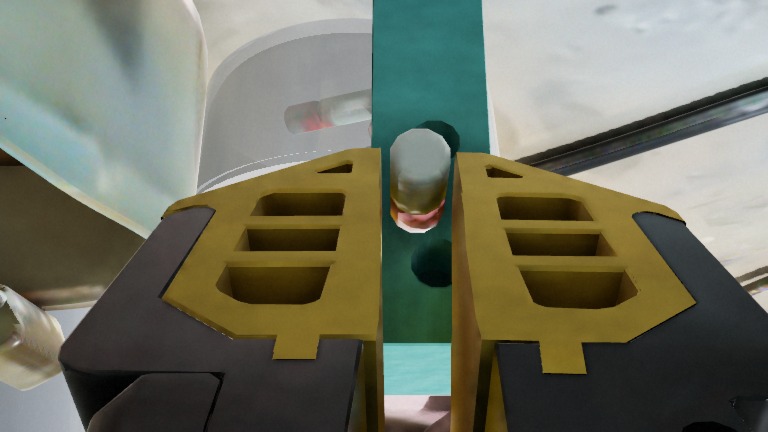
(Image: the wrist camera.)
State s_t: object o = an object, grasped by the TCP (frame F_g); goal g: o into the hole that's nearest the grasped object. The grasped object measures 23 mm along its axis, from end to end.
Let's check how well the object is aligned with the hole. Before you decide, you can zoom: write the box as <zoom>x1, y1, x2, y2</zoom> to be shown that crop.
<zoom>260, 80, 530, 350</zoom>
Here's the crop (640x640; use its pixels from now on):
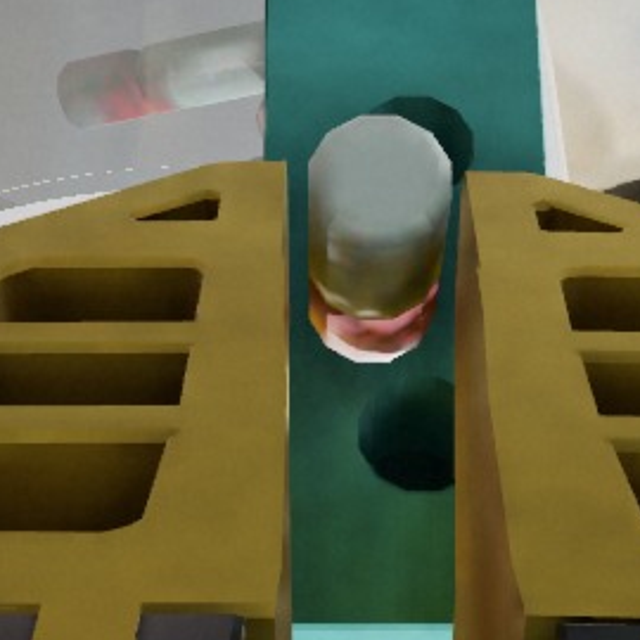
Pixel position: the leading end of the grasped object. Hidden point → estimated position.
(371, 308)
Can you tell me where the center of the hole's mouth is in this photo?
(421, 433)
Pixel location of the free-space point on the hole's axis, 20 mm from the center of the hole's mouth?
(436, 304)
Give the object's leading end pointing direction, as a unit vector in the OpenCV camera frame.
[0.01, 0.33, 0.94]
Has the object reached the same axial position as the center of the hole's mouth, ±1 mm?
No
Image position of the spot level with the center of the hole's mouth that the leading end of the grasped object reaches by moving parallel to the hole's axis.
(367, 372)
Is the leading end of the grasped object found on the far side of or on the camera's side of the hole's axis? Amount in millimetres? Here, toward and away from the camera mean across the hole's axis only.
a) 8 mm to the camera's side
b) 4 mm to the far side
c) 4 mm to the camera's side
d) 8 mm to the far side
b
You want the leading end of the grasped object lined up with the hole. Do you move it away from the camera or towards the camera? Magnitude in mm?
Towards, 4 mm
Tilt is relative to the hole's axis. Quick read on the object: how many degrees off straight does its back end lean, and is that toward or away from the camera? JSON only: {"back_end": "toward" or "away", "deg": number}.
{"back_end": "toward", "deg": 7}
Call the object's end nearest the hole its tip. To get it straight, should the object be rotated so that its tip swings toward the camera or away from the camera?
Toward the camera
